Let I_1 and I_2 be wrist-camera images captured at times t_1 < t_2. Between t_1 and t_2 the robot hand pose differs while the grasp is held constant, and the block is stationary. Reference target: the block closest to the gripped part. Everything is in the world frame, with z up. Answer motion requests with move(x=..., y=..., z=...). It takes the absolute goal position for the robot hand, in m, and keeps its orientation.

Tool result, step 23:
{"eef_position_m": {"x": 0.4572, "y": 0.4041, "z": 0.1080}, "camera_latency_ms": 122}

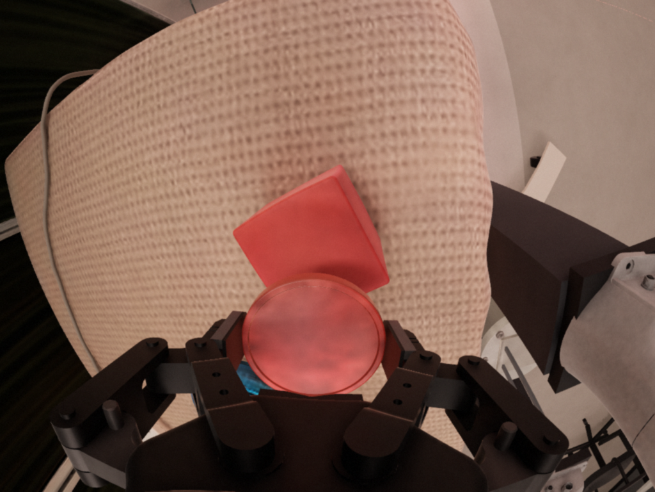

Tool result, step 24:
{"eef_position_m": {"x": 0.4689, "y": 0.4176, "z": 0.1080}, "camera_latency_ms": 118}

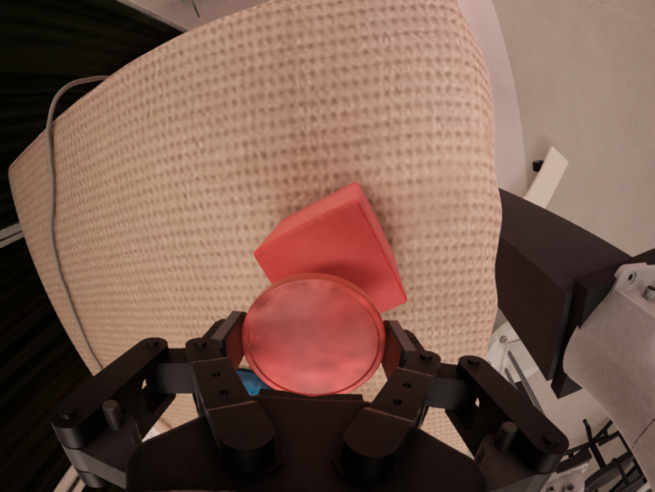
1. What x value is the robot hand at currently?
0.4689 m
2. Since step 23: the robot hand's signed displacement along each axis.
{"x": 0.0117, "y": 0.0135, "z": 0.0000}
